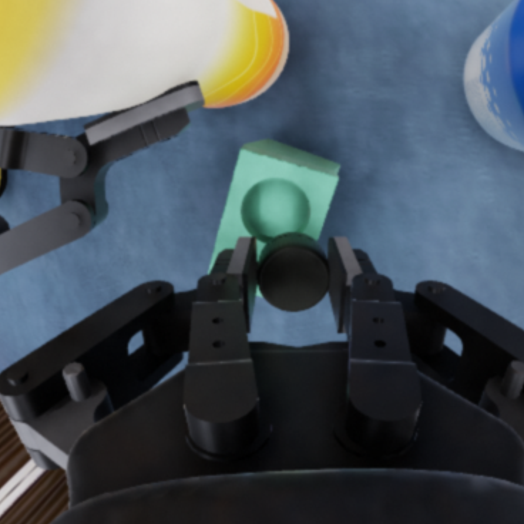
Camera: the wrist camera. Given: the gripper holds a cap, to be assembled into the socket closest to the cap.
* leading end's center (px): x=292, y=264
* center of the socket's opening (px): x=275, y=212
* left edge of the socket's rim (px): x=240, y=213
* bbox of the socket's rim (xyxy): [240, 177, 310, 244]
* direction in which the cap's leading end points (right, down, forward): [-0.02, -0.35, 0.94]
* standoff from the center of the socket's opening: 14.3 mm
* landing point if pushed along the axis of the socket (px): x=291, y=251

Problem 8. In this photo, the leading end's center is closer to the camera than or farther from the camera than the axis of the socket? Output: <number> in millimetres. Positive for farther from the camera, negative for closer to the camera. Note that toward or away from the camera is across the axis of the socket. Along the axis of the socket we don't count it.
19.0

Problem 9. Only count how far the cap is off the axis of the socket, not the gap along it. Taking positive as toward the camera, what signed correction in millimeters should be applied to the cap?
+19.0 mm
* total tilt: 1°
